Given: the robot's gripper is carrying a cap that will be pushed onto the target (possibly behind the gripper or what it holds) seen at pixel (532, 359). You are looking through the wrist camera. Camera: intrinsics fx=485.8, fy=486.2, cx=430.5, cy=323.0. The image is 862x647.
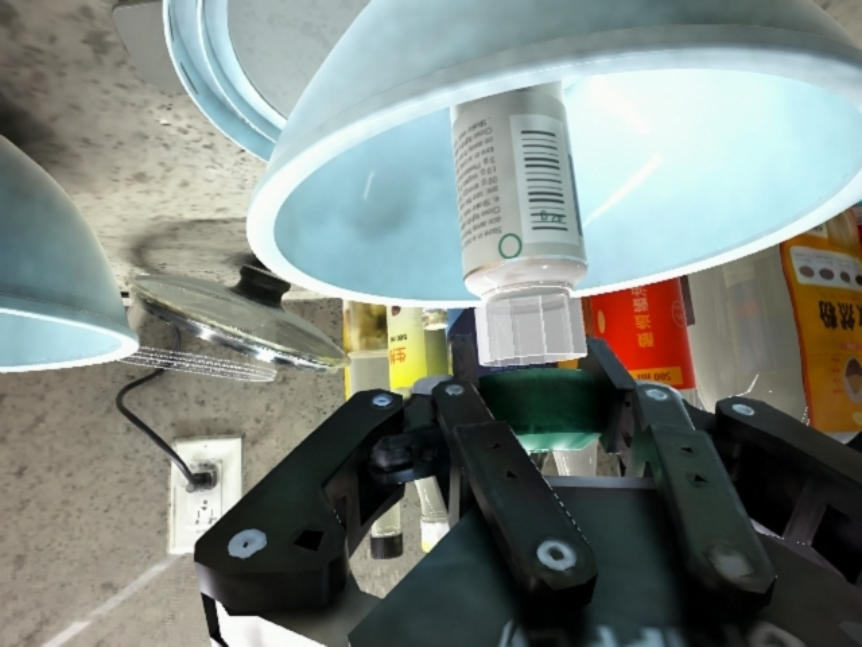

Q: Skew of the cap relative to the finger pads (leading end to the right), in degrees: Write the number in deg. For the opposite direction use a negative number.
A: -4

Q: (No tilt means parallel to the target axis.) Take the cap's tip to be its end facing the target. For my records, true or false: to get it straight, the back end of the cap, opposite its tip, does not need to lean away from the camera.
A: False

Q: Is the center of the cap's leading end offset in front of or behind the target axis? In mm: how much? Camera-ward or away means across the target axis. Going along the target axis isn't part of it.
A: Can't tell exactly from this view: somewhere between 9.0 mm in front and 13.0 mm behind. I'd look again from closer, or from another side.

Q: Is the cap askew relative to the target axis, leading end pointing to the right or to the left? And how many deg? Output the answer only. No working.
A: 0°
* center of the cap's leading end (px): [528, 378]
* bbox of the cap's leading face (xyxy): [467, 364, 592, 390]
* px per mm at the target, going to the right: 3.2
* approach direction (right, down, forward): [-0.07, -0.98, 0.17]
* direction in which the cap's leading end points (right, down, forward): [-0.05, -0.95, 0.31]
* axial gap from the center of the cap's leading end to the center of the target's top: 5.9 mm
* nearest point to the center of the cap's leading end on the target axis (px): [534, 378]
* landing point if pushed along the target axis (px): [526, 360]
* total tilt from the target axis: 8°
